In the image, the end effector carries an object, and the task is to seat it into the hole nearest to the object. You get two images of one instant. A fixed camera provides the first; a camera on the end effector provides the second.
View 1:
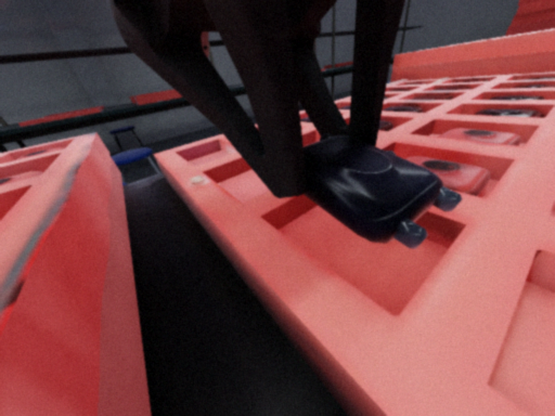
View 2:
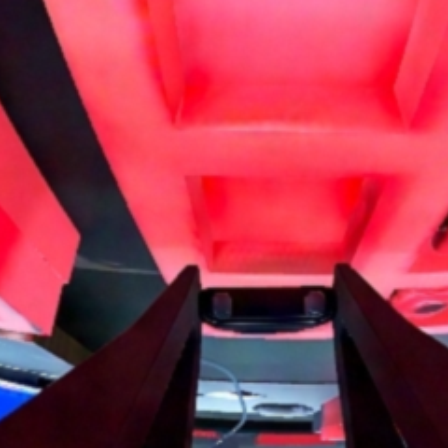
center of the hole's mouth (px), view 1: (350, 220)
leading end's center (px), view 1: (352, 187)
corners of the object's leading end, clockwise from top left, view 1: (274, 175), (337, 149), (439, 200), (379, 255)
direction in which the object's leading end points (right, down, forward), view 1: [-0.03, 0.73, 0.68]
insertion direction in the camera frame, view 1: [0.13, 0.82, 0.55]
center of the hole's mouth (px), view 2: (281, 234)
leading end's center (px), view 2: (266, 295)
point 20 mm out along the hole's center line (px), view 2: (280, 301)
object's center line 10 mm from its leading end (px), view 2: (266, 331)
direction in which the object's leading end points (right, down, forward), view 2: [0.00, -0.92, 0.38]
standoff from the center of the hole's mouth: 18 mm
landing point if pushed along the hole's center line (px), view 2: (267, 238)
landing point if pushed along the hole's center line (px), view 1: (349, 227)

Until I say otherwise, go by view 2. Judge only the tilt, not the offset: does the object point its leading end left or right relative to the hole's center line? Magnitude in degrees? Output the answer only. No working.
left, 2°

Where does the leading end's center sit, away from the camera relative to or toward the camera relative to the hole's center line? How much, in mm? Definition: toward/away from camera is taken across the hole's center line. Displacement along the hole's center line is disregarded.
away, 2 mm

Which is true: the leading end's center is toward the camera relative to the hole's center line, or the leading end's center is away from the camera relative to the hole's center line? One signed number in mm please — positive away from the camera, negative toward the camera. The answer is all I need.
2

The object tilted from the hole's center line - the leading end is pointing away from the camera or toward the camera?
toward

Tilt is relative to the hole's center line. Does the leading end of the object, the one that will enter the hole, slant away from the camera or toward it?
toward

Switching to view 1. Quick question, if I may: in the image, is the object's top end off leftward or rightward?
It is off 12° rightward.

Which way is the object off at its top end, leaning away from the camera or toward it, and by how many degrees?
Toward the camera, 5°

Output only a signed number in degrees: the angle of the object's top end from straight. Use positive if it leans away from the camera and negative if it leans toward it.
-5
